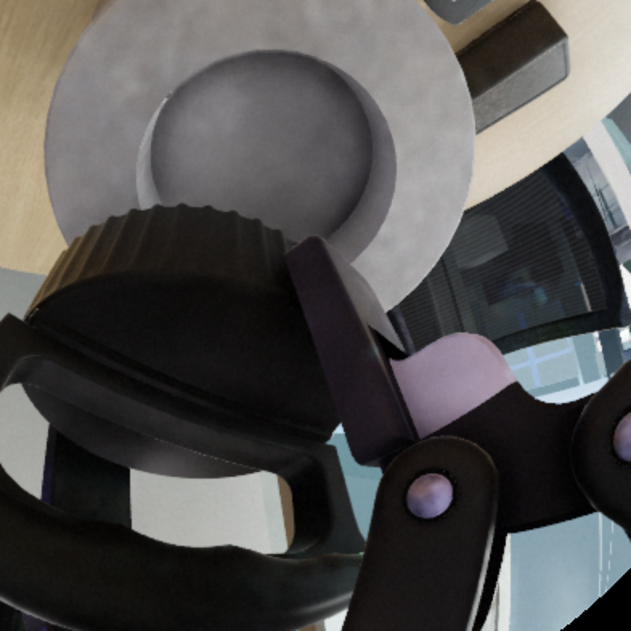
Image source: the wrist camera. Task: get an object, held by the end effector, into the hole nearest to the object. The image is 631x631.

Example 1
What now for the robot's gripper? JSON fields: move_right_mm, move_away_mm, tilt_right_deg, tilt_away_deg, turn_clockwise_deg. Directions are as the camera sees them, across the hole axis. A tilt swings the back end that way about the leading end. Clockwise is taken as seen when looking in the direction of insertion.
{"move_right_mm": 20.4, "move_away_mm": -25.7, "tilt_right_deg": 0, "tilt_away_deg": 0, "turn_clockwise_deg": 0}
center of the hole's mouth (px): (270, 187)
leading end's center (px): (188, 335)
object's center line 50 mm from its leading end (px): (165, 549)
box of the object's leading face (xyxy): [46, 201, 336, 416]
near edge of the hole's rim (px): (271, 49)
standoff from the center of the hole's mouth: 26.5 mm
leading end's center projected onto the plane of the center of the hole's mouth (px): (196, 271)
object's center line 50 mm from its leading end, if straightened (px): (163, 548)
